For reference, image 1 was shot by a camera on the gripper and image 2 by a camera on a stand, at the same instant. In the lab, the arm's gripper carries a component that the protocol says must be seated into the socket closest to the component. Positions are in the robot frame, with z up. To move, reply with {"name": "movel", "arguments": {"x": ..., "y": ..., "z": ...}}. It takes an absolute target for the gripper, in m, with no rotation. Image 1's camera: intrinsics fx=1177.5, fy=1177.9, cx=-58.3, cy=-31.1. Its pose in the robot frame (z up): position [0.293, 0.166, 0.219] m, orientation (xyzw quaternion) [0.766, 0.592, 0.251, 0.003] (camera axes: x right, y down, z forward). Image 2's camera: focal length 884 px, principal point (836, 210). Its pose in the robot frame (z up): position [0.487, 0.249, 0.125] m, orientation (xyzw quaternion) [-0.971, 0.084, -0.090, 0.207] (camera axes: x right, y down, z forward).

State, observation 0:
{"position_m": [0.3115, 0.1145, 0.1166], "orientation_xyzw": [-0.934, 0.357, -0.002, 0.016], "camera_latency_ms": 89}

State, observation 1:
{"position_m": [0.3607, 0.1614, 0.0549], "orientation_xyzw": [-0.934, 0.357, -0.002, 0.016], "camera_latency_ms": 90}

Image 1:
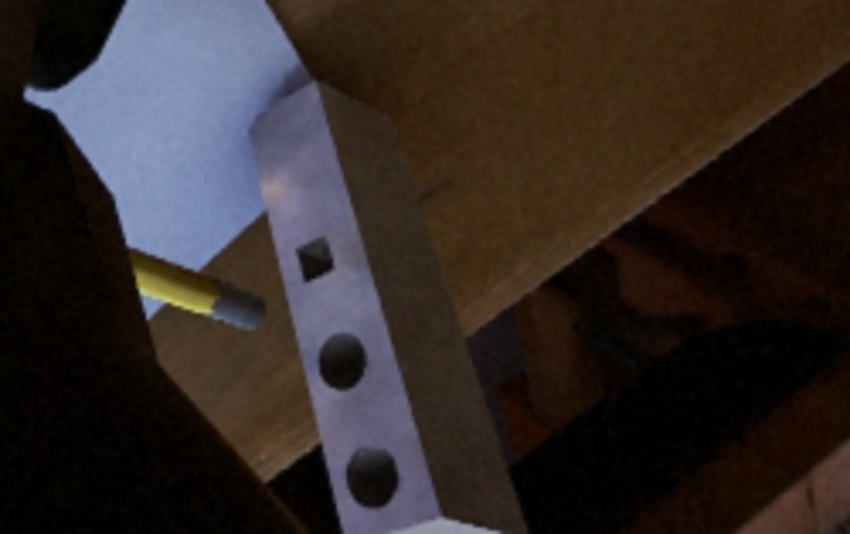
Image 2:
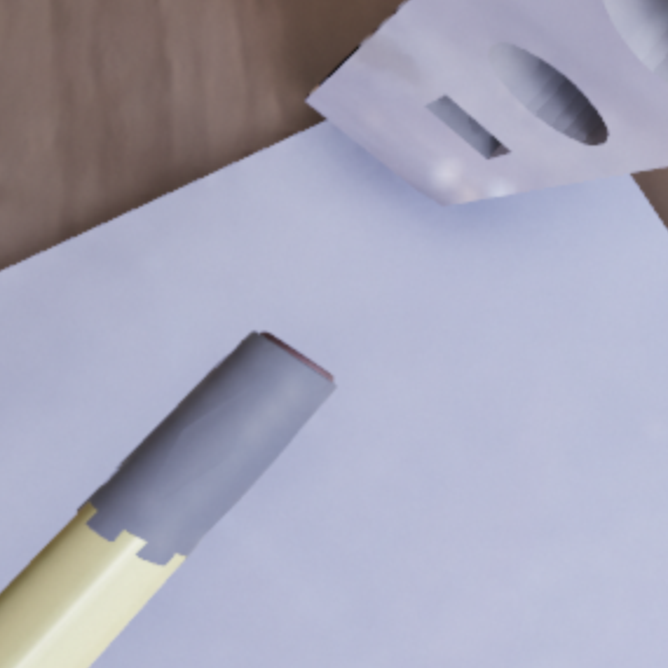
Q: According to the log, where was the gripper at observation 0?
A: [0.3115, 0.1145, 0.1166]
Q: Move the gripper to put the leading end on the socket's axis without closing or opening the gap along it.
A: {"name": "movel", "arguments": {"x": 0.3627, "y": 0.1597, "z": 0.0581}}
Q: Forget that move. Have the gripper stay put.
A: {"name": "movel", "arguments": {"x": 0.3607, "y": 0.1614, "z": 0.0549}}
